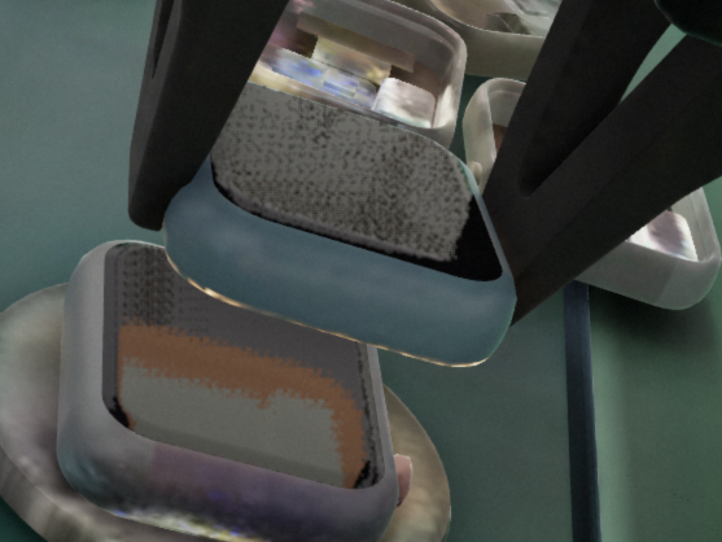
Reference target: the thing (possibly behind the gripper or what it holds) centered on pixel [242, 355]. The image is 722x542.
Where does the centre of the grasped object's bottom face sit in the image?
(316, 245)

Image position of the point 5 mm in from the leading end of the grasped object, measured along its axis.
(332, 205)

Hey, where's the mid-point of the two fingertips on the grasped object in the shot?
(312, 250)

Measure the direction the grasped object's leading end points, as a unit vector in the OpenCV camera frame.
[-0.35, 0.88, 0.32]

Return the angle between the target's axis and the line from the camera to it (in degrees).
59

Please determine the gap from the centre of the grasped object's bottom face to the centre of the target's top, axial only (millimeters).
15.3

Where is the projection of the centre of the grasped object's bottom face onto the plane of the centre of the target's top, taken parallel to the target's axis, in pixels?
(269, 358)

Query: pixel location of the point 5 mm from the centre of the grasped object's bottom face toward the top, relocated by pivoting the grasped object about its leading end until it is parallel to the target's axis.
(332, 207)

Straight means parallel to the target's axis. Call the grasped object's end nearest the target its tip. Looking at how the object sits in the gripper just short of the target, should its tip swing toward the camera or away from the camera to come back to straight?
Its tip should swing 6° away from the camera.

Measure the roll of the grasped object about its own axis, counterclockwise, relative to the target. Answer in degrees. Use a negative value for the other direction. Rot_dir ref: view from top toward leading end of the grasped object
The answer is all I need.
-1

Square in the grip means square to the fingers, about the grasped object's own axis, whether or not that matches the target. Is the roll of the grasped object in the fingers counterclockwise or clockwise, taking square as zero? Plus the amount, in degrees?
1° clockwise

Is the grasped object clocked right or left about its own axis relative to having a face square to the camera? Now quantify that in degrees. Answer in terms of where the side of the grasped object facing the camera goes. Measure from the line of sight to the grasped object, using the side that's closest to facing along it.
14° right

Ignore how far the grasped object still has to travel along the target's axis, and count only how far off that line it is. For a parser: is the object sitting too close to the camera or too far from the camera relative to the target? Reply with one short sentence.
It is too far from the camera.
